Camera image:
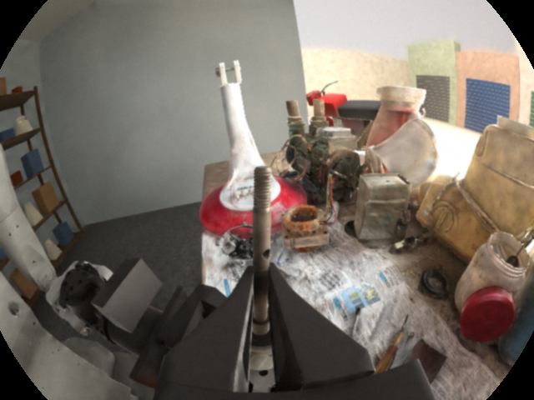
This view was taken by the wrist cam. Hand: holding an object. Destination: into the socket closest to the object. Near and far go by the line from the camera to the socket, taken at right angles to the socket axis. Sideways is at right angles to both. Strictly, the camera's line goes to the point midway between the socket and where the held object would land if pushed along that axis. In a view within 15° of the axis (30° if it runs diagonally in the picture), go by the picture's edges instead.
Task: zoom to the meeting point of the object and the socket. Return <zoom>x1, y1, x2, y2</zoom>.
<zoom>200, 300, 300, 400</zoom>
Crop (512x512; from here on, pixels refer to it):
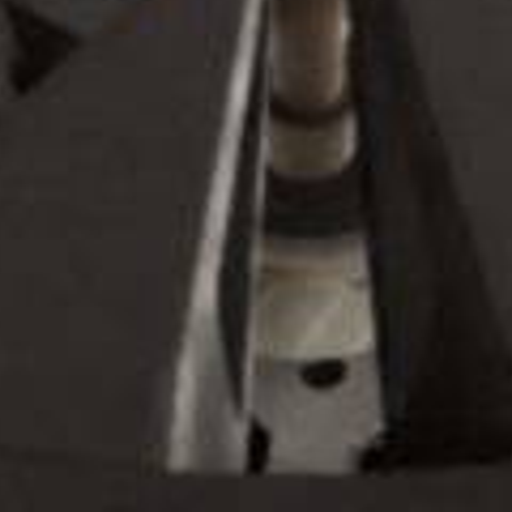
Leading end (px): (305, 346)
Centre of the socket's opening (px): (322, 369)
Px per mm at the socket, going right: 5.7
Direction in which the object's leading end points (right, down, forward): [-0.03, 0.95, 0.30]
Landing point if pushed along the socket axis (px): (307, 349)

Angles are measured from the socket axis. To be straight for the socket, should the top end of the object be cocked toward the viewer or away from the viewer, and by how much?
Toward the viewer, 5°

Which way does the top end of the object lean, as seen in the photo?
Right

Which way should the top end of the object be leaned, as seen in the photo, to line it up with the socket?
Left

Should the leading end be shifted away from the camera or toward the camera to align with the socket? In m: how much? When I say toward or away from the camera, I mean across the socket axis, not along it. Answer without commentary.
0.005 m toward
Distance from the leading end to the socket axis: 0.005 m
